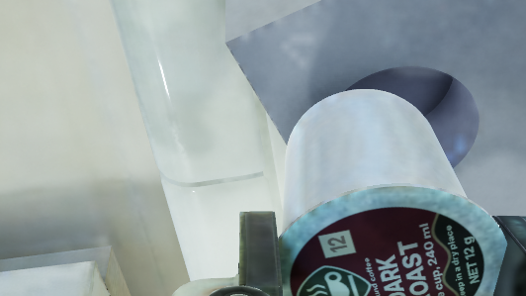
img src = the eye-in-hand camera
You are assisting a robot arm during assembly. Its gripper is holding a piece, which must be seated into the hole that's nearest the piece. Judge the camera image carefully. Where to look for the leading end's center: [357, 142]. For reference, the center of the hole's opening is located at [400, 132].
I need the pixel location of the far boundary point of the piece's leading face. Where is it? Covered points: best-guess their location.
[371, 192]
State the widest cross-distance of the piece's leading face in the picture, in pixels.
138 px
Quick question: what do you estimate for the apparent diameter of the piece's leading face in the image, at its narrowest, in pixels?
107 px
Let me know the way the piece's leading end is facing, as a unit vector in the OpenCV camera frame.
[0.00, -0.59, 0.81]
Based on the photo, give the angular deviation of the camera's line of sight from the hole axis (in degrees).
39°
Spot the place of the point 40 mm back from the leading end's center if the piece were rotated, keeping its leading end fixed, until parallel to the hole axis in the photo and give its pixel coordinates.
[382, 258]
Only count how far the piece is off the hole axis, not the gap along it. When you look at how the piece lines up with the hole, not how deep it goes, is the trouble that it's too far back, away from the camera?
No
